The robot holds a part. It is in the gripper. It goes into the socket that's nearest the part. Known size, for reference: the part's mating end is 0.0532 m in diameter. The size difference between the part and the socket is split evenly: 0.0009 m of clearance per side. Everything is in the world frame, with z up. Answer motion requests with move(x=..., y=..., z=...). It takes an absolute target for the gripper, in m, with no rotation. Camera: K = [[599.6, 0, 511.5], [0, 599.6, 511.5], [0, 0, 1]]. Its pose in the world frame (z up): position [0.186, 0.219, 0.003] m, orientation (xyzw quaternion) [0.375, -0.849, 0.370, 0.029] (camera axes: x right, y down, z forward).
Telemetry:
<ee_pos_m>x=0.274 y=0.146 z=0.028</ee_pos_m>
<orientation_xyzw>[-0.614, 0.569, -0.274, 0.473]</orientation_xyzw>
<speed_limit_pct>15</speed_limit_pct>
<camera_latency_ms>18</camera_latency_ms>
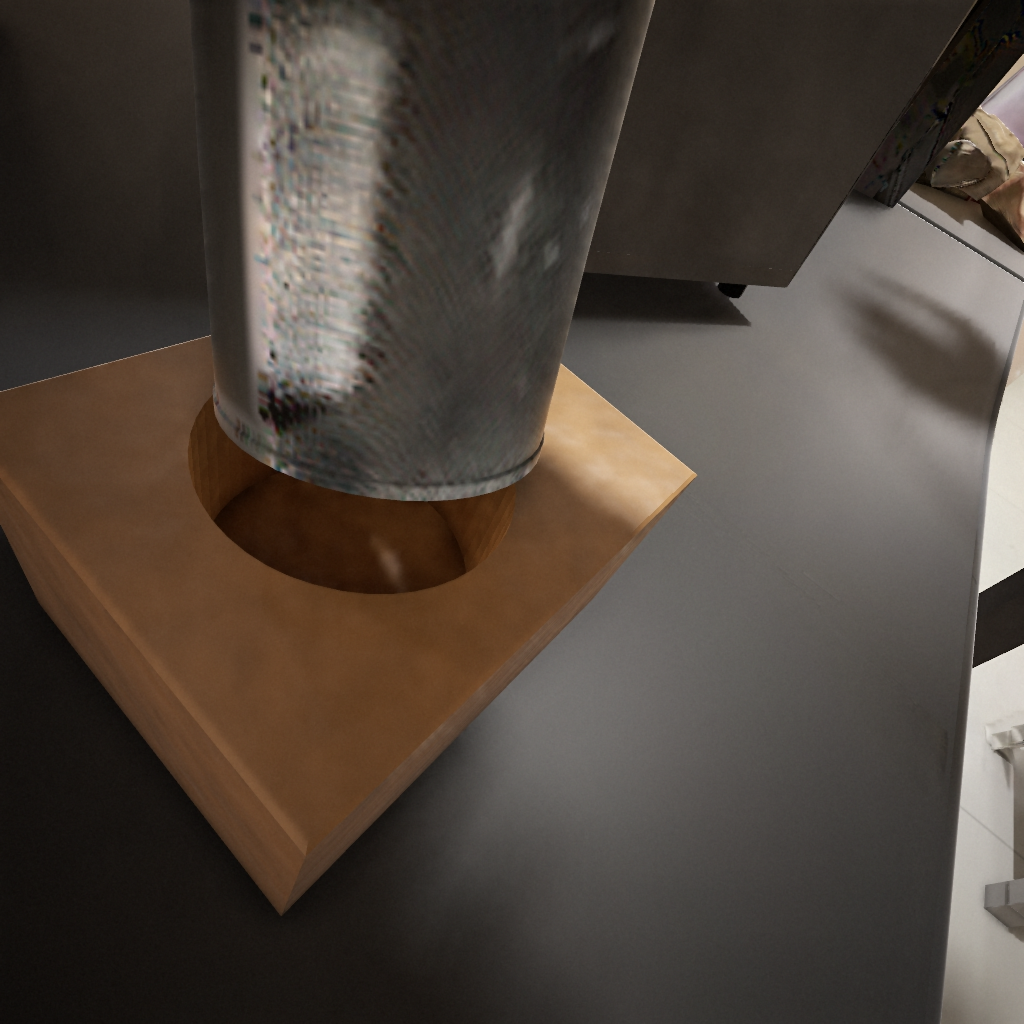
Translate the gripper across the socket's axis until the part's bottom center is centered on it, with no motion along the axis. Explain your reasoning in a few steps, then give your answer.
Now at x=0.274 y=0.146 z=0.028
Move by x=-0.001 y=0.004 z=0.000
x: 0.274 - 0.001 = 0.273
y: 0.146 + 0.004 = 0.150
z: 0.028 + 0.000 = 0.028
Answer: move(x=0.273, y=0.150, z=0.028)

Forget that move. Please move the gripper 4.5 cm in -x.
move(x=0.229, y=0.146, z=0.028)
